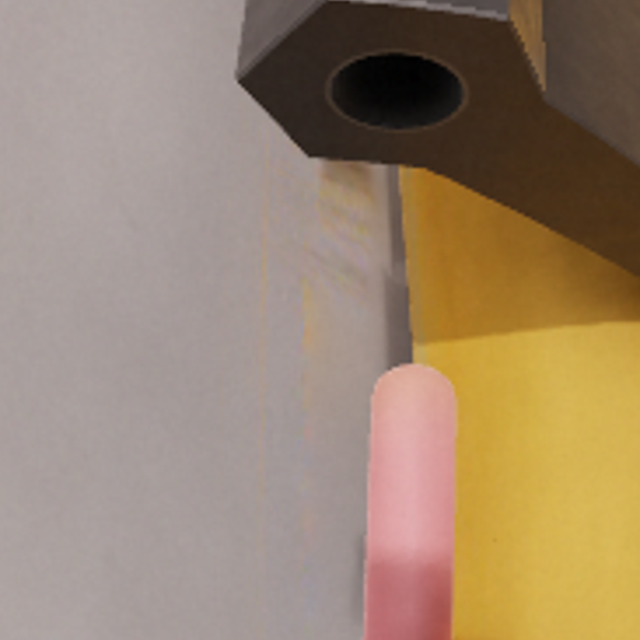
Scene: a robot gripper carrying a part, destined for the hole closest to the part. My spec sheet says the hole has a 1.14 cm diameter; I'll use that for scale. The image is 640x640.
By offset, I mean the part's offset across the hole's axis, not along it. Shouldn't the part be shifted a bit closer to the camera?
Yes
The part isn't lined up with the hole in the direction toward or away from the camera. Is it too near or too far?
Too far
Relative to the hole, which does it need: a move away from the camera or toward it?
toward
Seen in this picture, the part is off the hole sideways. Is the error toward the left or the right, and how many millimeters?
Toward the right, 2 mm
